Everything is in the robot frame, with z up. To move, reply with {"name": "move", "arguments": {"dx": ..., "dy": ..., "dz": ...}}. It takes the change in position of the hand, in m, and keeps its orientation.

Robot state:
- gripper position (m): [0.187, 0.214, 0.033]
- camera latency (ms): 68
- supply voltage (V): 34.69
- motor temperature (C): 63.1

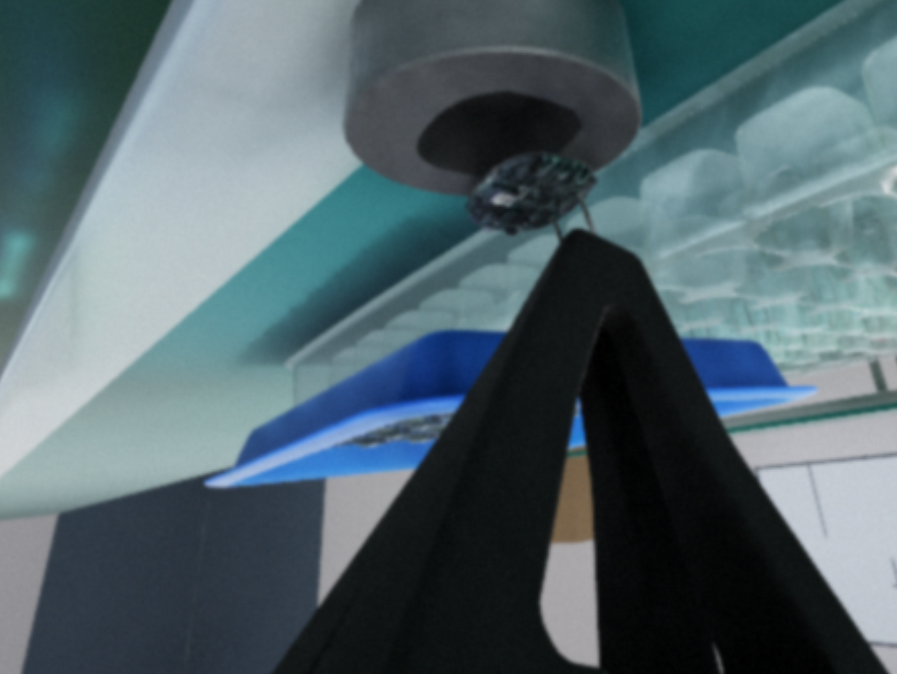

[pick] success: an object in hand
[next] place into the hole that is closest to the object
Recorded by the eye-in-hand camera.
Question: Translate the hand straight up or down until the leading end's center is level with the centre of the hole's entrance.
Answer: {"name": "move", "arguments": {"dx": 0.000, "dy": 0.000, "dz": -0.002}}
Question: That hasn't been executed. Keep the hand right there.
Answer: {"name": "move", "arguments": {"dx": 0.000, "dy": 0.000, "dz": 0.000}}
